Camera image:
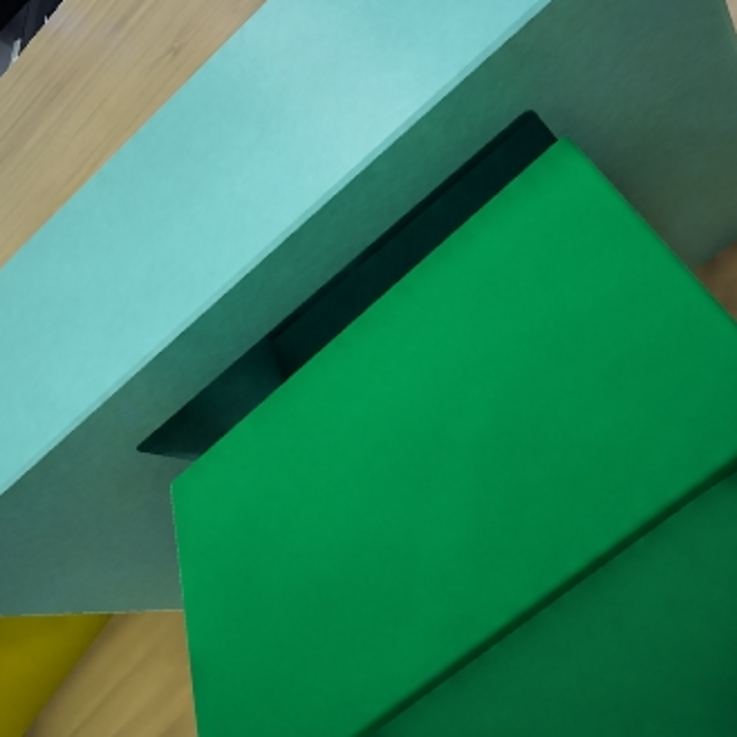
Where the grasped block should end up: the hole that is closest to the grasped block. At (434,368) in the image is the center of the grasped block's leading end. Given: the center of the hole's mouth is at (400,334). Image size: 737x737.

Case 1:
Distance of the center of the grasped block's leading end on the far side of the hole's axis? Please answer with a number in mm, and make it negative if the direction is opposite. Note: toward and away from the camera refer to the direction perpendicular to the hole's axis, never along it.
-0.4
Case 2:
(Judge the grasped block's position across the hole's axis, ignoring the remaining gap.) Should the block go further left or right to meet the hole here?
left
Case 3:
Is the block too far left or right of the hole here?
right
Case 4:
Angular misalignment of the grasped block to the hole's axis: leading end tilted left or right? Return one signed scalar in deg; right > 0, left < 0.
1
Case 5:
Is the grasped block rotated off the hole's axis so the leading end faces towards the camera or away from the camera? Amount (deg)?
7 degrees away
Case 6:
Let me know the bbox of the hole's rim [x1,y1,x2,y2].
[132, 106, 633, 482]
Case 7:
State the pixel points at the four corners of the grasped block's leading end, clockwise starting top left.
(166,485), (565,131), (670,266), (346,529)
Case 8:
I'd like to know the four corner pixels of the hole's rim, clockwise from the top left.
(132,450), (530,106), (633,233), (316,482)
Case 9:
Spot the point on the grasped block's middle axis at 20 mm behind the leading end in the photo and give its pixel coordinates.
(494,496)
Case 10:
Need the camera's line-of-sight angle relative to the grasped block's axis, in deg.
52
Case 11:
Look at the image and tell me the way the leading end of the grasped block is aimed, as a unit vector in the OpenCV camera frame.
[-0.40, -0.66, 0.64]
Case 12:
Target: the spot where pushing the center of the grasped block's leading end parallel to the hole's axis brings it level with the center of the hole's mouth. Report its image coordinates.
(414,325)
